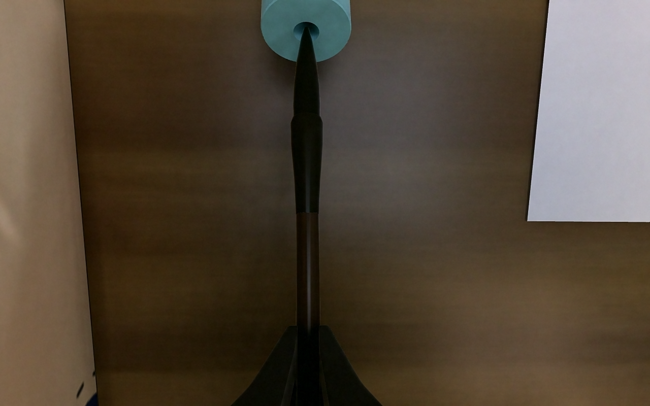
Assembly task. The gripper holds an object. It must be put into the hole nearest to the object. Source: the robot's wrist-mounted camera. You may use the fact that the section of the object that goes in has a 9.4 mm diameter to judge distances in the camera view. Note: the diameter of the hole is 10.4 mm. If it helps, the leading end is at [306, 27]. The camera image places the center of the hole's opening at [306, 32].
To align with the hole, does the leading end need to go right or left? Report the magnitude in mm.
0.0 mm
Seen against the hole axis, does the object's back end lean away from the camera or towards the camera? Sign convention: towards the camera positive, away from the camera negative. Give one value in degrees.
-5
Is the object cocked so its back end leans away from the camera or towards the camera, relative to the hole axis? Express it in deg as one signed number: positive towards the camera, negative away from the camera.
-5
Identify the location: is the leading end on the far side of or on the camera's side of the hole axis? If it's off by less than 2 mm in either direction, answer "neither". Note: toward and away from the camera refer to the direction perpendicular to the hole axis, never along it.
Camera's side
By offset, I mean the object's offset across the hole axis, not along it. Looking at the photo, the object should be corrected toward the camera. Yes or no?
No
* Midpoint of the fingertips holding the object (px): [308, 340]
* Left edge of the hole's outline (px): [293, 32]
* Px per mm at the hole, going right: 2.5
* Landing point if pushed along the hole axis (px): [306, 23]
